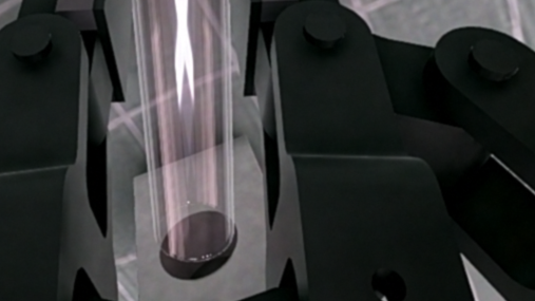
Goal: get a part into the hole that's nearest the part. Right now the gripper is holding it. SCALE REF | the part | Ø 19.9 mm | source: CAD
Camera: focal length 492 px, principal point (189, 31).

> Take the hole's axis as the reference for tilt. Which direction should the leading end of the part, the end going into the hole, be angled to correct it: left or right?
right

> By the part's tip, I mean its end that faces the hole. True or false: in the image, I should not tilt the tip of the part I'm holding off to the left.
True
